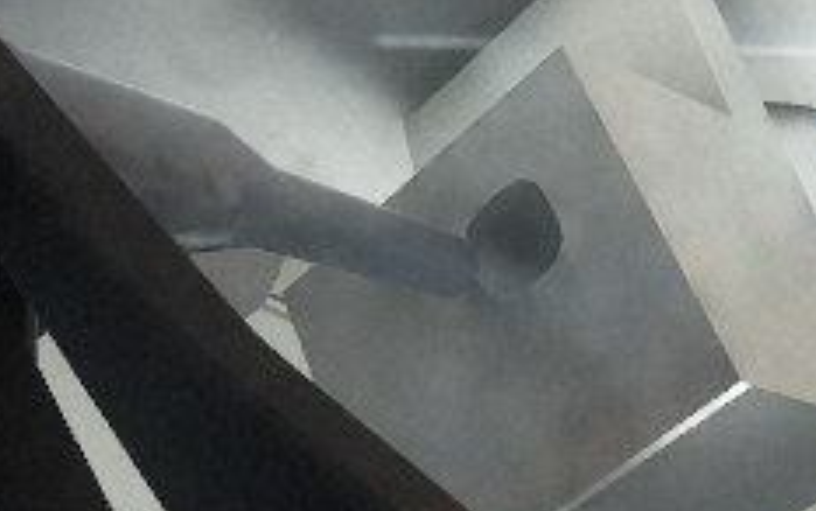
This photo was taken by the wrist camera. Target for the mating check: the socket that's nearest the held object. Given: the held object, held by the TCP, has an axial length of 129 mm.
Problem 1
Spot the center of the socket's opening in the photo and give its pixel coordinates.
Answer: (512, 239)
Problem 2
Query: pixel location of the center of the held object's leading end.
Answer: (459, 269)
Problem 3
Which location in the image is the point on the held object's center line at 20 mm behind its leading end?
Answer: (307, 221)
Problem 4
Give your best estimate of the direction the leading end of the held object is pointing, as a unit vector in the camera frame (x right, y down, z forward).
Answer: [0.77, 0.23, 0.59]
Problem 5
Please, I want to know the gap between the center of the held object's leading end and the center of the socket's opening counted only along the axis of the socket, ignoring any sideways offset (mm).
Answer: 1.1
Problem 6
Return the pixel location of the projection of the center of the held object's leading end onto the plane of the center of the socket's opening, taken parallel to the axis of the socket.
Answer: (467, 271)
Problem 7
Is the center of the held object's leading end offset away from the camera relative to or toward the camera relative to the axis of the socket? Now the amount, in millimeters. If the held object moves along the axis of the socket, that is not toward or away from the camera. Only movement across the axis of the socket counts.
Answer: 4.0 mm away
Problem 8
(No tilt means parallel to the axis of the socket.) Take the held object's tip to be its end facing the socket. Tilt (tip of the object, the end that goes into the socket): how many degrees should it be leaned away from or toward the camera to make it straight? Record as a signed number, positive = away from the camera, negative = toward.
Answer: 2°
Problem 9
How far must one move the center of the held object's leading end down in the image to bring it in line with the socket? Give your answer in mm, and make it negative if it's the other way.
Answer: -4.2
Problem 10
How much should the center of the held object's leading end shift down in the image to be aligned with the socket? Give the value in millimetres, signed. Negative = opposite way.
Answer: -4.2
